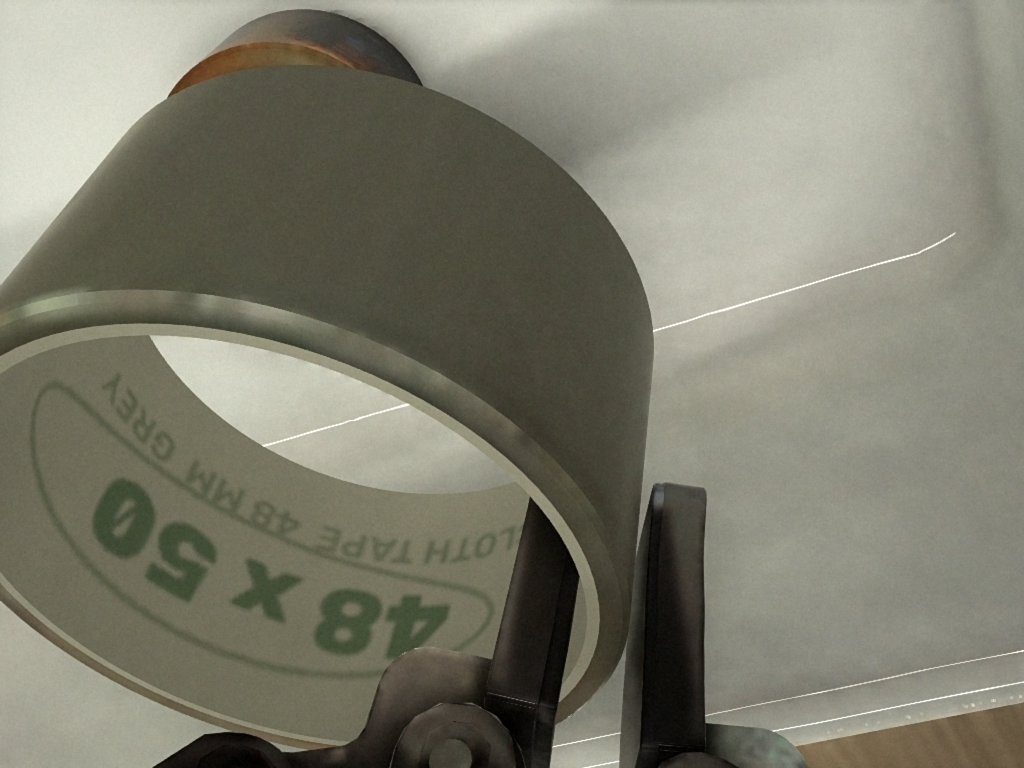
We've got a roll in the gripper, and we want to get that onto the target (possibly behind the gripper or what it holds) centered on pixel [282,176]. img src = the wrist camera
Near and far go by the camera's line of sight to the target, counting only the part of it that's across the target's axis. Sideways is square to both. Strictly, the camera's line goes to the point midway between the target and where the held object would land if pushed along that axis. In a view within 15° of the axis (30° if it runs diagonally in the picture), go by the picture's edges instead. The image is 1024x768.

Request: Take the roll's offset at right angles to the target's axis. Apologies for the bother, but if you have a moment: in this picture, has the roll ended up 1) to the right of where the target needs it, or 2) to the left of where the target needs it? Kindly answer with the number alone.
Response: 1

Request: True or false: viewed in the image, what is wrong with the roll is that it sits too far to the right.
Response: True

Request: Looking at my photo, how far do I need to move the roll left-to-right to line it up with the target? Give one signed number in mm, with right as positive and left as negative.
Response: -24 mm

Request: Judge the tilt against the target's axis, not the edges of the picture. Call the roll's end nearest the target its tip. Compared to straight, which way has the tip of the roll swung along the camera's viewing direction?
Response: Toward the camera

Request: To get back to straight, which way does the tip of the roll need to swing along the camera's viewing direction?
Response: Away from the camera
